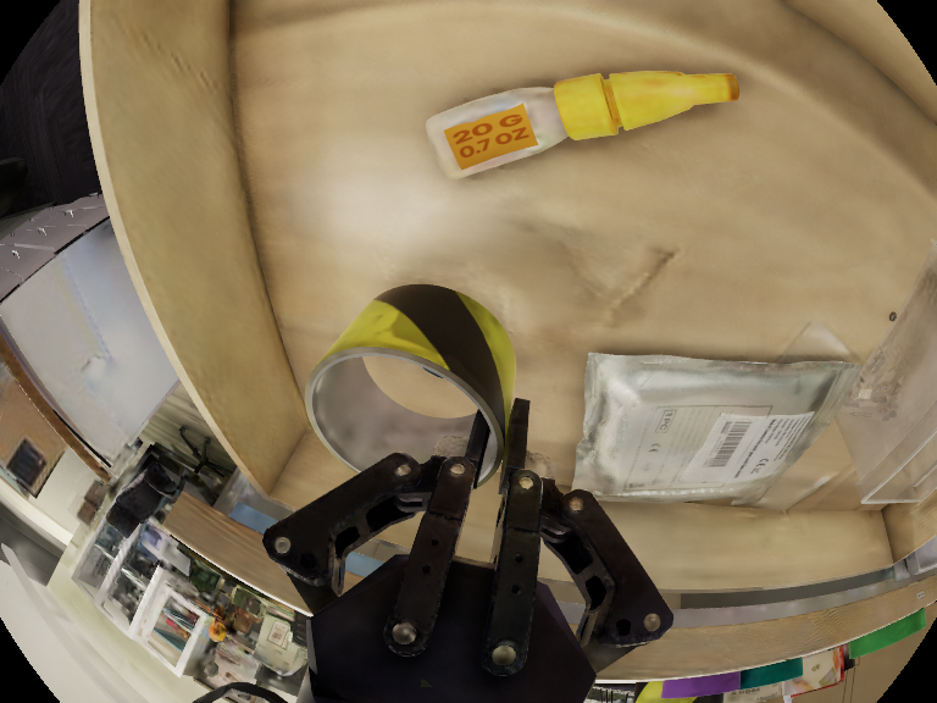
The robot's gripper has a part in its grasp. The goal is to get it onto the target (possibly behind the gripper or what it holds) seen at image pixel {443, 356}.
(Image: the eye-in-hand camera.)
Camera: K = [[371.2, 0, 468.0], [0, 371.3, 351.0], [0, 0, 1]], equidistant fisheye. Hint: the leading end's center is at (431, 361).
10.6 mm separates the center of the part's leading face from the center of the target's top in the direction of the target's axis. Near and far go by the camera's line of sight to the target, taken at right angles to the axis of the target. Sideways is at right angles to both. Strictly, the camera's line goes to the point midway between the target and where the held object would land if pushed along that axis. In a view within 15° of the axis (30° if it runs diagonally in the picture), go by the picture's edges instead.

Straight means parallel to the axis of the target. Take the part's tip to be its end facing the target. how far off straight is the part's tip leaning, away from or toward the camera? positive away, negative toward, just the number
+7°
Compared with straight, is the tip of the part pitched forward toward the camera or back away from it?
The tip is pitched back away from the camera.
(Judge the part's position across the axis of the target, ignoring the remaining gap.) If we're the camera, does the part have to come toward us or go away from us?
away from us
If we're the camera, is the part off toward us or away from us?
toward us
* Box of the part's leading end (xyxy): [353, 283, 516, 422]
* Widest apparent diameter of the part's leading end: 168 px
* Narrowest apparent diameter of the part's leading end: 132 px
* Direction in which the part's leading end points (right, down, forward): [0.18, -0.55, 0.81]
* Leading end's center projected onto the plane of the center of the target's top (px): (437, 348)
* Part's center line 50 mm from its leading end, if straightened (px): (396, 439)
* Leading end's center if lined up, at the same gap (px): (438, 369)
